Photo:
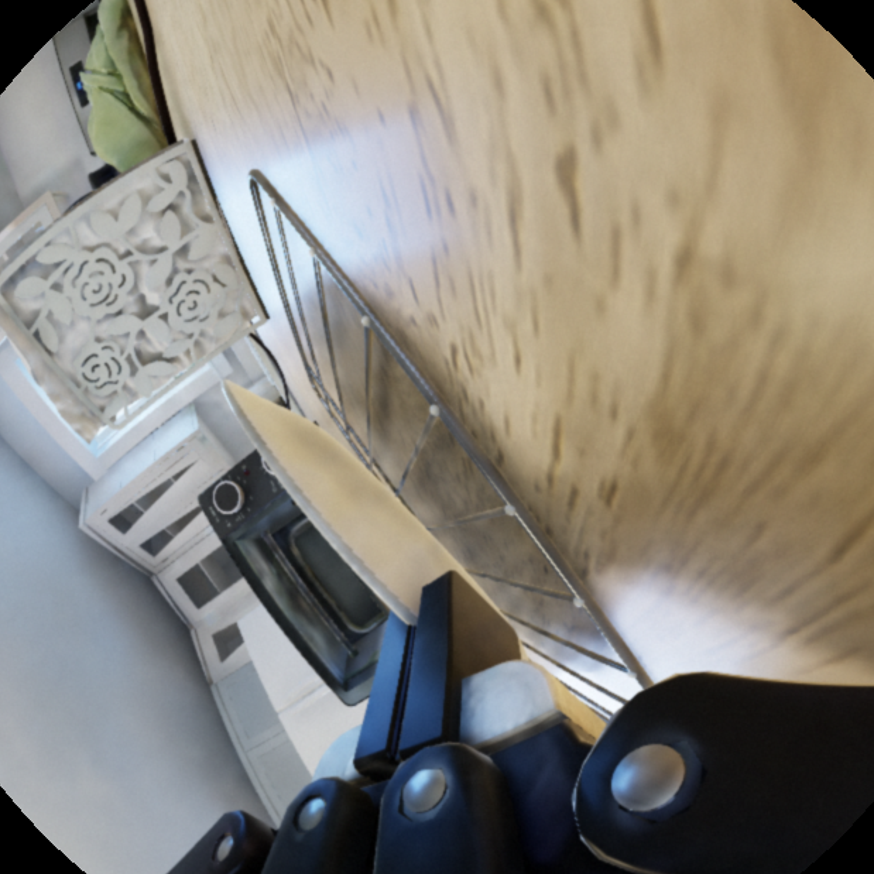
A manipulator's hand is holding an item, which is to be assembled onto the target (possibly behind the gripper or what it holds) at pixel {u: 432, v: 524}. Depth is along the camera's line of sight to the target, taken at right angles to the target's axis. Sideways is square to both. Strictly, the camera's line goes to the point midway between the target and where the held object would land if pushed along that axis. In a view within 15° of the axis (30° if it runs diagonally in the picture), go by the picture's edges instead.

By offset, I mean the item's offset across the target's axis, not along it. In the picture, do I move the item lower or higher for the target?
Move it lower in the picture.
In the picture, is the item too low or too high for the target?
It's too high in the picture.
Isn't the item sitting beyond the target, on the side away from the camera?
No
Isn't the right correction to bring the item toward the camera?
No
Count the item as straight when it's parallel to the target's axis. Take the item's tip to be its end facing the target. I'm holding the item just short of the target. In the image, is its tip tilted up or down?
Up
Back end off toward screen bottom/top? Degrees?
Toward screen bottom, 6°
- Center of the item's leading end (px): (412, 533)
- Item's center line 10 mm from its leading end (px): (393, 551)
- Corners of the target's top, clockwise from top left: (239, 160), (720, 795), (516, 661), (311, 389)
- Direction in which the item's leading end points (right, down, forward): [0.71, -0.64, 0.30]
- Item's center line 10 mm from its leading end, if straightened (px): (391, 549)
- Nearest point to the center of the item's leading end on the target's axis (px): (412, 539)
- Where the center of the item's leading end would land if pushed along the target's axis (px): (433, 517)
